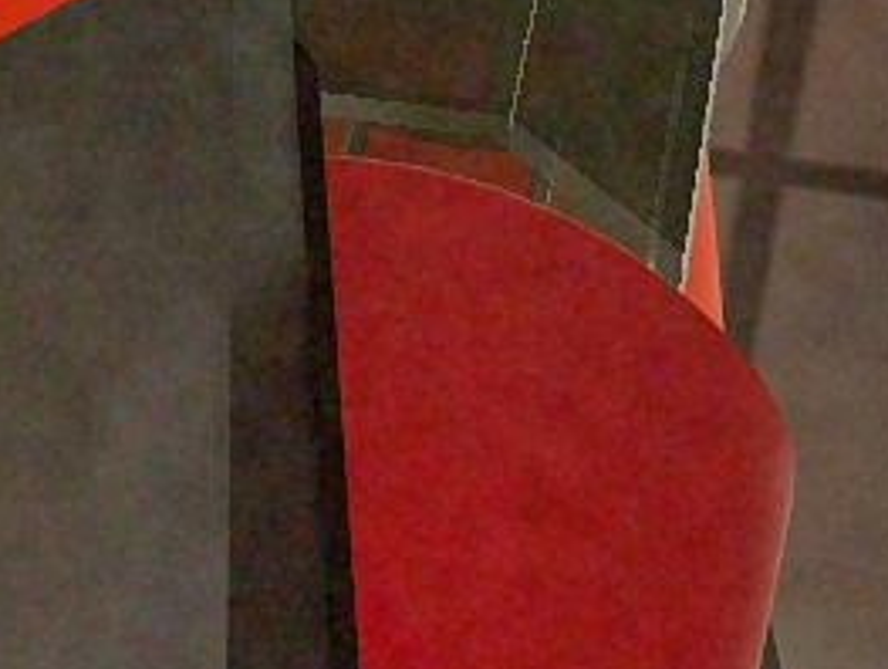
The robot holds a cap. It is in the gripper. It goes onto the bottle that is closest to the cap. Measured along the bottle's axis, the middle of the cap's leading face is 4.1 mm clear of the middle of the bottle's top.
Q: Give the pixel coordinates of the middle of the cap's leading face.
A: (414, 375)
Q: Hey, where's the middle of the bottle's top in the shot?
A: (383, 286)
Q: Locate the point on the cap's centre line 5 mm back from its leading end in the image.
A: (383, 475)
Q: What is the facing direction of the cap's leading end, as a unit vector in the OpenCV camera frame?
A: [0.29, -0.77, 0.57]
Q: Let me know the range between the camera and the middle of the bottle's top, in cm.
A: 12.0 cm
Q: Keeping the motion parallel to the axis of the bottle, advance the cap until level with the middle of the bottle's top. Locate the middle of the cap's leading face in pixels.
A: (431, 295)
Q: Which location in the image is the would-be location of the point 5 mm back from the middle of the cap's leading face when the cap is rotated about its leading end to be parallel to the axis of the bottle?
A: (391, 477)
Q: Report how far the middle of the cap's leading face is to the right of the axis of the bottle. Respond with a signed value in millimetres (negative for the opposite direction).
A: 2.0
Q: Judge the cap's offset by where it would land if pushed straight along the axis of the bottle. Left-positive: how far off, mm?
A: -2.0 mm
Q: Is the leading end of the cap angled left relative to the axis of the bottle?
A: No
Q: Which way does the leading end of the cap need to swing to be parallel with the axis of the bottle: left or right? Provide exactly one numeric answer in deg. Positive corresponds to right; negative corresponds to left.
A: -4
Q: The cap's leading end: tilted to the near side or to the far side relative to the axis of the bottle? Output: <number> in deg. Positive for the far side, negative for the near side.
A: -1
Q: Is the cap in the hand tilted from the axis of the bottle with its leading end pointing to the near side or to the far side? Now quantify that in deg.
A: 1° to the near side
